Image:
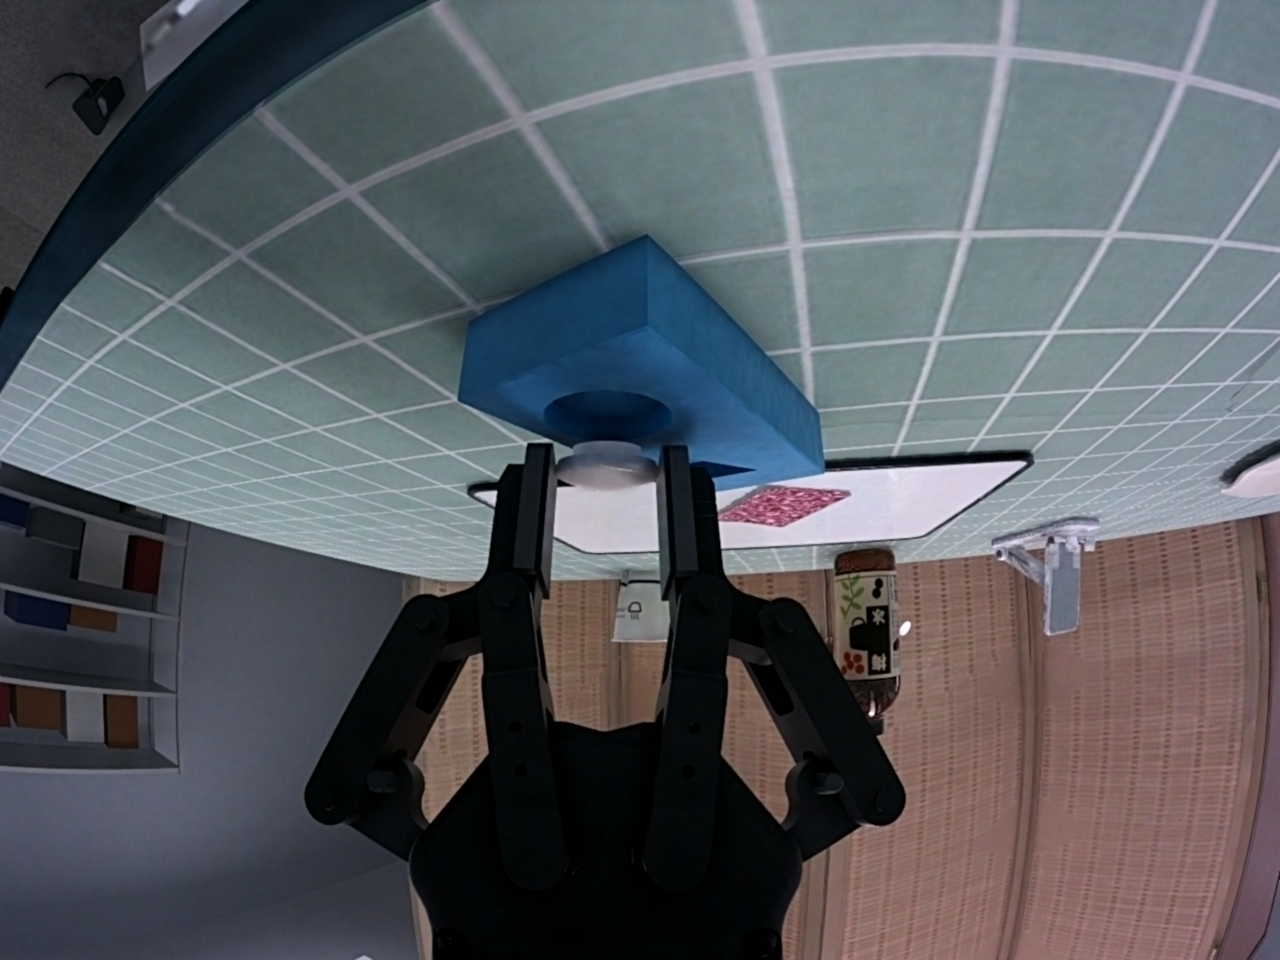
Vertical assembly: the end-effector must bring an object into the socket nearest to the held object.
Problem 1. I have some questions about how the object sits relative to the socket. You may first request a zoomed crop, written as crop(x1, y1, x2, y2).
crop(480, 350, 710, 580)
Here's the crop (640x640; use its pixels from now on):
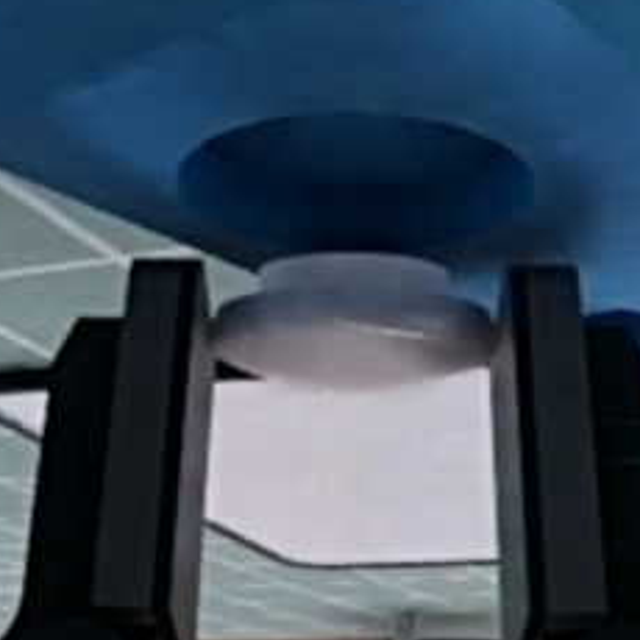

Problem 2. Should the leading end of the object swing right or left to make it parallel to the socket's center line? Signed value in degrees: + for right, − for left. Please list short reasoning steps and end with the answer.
Leading end at (353, 274)
10 mm back along its center line: (352, 372)
If it were straight, that would be at (351, 369)
The difference has a component of 0.7 px right
At about 10.05 px/mm, that's 0.7 / 10.05 = 0.1 mm
Its rear end leans asin(0.1 / 10) = 1° that way, so its leading end points left
Answer: 1

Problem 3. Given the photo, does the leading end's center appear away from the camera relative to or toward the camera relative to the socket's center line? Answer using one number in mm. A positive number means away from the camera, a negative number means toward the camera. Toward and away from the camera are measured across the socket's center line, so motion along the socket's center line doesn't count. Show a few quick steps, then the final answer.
Leading end at (353, 274), socket at (355, 189)
Gap along the axis ≈ 2.4 mm
Pushed straight in, it lands at (354, 252)
Its miss has a component of 62.5 px away from the camera
Scale that way ≈ 3.77 px/mm
Offset = 62.5 / 3.77 = 16.6 mm
Answer: 16.6

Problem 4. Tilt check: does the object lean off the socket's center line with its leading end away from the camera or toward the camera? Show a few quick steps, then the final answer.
Leading end at (353, 274)
10 mm back along its center line: (352, 372)
If it were straight, that would be at (351, 369)
The difference has a component of 3.6 px away from the camera
At about 2.74 px/mm, that's 3.6 / 2.74 = 1.3 mm
Its rear end leans asin(1.3 / 10) = 7° that way, so its leading end points toward the camera
Answer: toward

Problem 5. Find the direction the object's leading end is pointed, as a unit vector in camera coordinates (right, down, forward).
[0.00, -0.99, 0.15]
